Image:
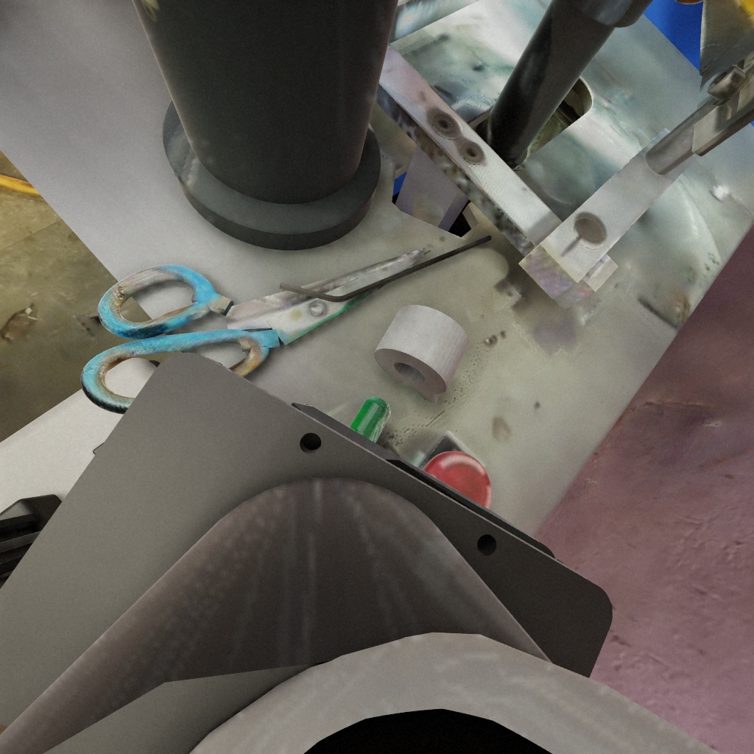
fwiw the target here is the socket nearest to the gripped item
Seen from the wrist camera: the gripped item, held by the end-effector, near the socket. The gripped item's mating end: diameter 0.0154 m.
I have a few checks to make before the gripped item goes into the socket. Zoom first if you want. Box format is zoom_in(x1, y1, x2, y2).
zoom_in(350, 320, 460, 430)
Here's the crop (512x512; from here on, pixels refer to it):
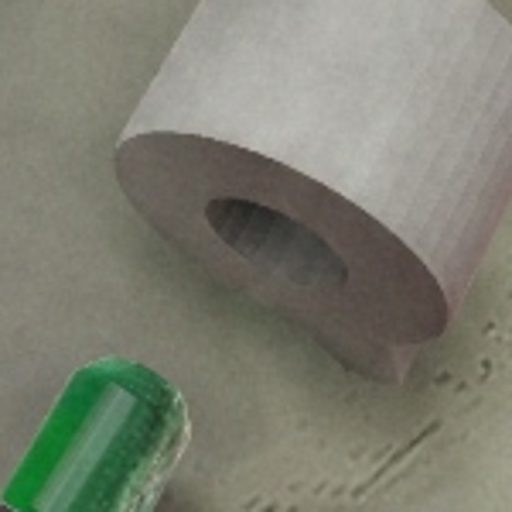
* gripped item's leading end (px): [147, 374]
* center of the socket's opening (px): [275, 244]
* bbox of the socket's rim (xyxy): [205, 197, 348, 289]
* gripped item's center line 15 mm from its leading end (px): [83, 490]
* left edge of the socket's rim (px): [205, 205]
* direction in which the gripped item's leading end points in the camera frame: [0.48, -0.83, 0.30]
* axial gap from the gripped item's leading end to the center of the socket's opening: 20 mm
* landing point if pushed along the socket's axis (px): [229, 226]
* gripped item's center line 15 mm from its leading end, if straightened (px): [83, 490]

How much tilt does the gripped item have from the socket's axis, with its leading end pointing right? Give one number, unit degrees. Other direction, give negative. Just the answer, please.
0

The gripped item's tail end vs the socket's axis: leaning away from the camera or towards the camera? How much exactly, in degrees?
0 degrees

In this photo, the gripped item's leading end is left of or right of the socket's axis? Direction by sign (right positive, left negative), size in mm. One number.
-6

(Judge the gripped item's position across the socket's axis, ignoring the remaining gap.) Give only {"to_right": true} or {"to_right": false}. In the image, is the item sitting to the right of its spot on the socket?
{"to_right": false}

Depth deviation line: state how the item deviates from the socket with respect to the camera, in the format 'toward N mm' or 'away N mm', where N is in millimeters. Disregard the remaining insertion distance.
away 2 mm
